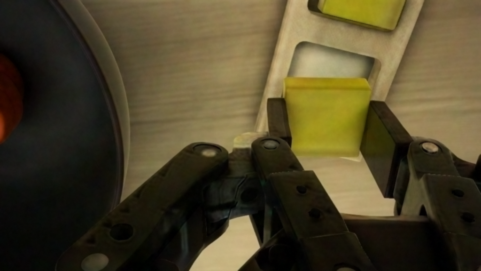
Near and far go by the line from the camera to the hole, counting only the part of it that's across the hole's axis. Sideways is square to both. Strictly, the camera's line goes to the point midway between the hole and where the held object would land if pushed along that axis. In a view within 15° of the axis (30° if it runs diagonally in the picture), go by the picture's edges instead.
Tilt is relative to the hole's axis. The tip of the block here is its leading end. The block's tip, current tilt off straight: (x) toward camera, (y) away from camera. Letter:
x
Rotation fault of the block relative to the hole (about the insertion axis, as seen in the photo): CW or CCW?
CCW
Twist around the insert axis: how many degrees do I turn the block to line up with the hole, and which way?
12°, clockwise
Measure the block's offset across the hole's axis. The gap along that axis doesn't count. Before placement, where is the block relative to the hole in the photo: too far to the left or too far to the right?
It's too far to the left.
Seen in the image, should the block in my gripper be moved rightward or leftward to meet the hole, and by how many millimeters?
Rightward, 5.8 mm
